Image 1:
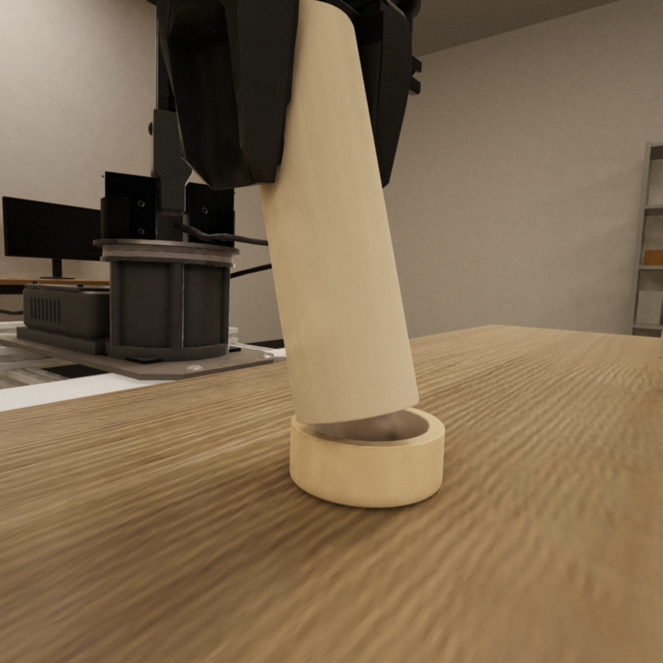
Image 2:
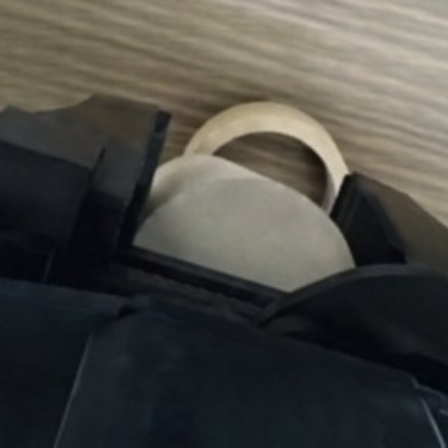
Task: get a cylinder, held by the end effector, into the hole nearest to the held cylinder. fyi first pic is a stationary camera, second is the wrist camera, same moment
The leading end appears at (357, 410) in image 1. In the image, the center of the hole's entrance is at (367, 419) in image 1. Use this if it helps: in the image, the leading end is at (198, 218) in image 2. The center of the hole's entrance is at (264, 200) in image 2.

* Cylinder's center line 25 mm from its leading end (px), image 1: (340, 306)
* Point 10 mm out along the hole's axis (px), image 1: (368, 383)
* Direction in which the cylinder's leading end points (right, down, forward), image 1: [0.16, 0.99, -0.04]
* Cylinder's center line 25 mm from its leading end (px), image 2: (205, 232)
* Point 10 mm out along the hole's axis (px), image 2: (267, 215)
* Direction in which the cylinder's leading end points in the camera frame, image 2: [-0.11, -0.05, 0.99]
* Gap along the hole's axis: 6.7 mm
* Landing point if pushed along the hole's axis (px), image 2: (199, 209)
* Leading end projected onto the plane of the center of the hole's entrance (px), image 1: (356, 438)
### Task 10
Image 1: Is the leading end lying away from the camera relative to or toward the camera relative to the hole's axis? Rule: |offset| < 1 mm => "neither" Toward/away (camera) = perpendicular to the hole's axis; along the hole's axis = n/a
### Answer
Toward
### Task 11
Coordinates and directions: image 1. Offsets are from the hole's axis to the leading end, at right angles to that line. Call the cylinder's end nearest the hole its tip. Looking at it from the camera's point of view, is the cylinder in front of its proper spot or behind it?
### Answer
front
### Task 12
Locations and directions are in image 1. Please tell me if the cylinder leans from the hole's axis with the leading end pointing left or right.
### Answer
Right
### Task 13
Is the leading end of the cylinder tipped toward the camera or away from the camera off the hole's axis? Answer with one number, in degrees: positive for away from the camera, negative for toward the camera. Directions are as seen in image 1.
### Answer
-8
